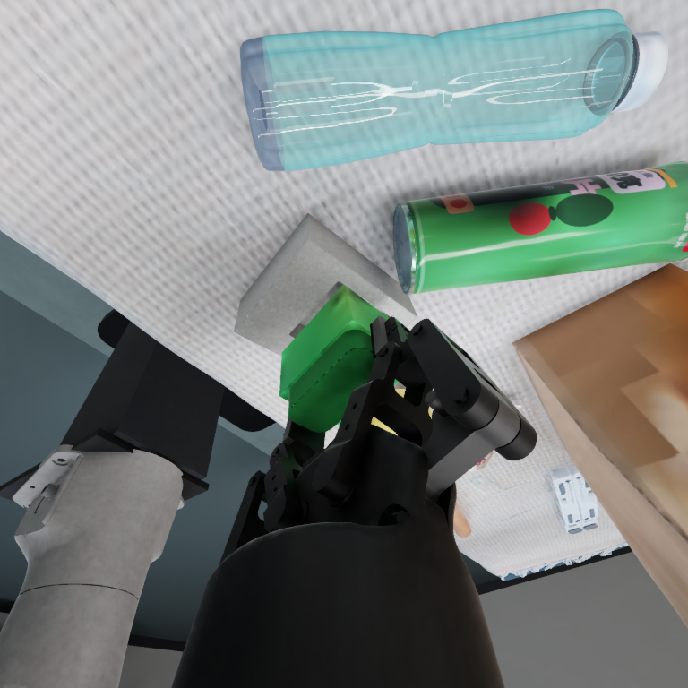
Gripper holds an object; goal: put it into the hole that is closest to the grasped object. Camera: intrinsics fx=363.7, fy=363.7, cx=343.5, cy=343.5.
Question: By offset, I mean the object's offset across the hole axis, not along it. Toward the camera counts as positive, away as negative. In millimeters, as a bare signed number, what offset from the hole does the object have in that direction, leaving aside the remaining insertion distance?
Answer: 29.2
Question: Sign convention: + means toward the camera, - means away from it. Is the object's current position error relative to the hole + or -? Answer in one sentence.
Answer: The error is +.
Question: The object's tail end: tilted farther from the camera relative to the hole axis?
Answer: no
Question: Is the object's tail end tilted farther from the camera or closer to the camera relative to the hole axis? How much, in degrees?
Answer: closer, 6°
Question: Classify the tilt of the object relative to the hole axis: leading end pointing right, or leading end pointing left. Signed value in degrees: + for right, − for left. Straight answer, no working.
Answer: -1
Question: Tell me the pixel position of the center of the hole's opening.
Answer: (343, 328)
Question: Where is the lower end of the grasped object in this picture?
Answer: (348, 345)
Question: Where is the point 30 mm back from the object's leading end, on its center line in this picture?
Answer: (354, 374)
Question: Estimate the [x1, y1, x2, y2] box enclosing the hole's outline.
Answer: [288, 280, 397, 366]
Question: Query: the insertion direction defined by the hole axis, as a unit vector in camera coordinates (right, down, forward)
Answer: [-0.10, -0.65, 0.75]
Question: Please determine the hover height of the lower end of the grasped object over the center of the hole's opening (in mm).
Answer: 55.3 mm
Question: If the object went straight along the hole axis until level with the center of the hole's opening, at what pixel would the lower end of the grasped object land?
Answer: (340, 298)
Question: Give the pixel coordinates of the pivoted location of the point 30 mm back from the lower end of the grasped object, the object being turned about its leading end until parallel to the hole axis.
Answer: (353, 378)
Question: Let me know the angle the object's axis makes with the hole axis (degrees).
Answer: 6°
